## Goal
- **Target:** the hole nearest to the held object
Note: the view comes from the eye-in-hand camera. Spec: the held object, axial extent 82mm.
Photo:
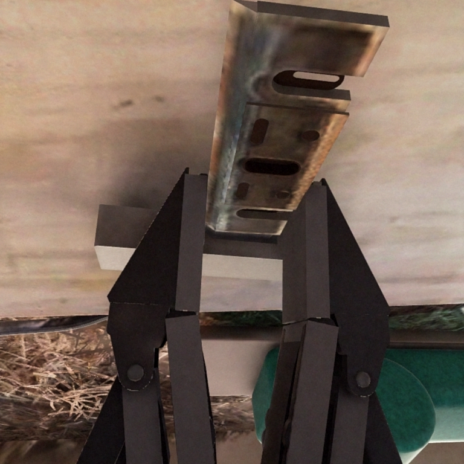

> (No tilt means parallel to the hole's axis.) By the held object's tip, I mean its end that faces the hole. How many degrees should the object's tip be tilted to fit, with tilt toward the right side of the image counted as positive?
-6°
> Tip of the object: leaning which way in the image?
Right
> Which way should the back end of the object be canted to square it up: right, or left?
It should be canted right.
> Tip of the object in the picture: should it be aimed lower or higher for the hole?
higher
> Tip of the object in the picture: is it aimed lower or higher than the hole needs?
lower
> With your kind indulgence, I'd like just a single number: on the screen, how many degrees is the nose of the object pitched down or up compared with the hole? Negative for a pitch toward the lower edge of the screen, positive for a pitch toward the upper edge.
-7°
